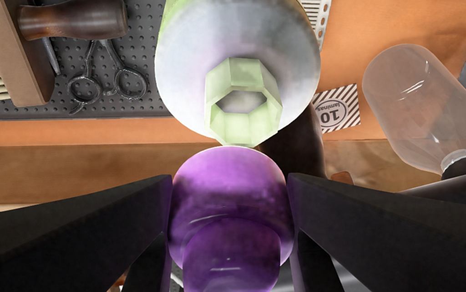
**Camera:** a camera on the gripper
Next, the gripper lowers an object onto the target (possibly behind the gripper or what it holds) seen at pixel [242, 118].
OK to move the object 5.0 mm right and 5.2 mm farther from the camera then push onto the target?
No. That move goes the wrong way. Swing the object's rear end 2.8° farther from the camera, pivoting on its leading end. Move the object 5.0 mm right and 5.2 mm closer to the camera. Then guide it straight on.
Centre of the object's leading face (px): [228, 187]
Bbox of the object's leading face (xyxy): [171, 143, 284, 225]
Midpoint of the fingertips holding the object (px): [230, 199]
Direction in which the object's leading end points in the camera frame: [-0.04, -0.62, 0.78]
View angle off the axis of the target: 37.3°
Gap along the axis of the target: 20.3 mm
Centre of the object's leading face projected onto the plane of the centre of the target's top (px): [226, 134]
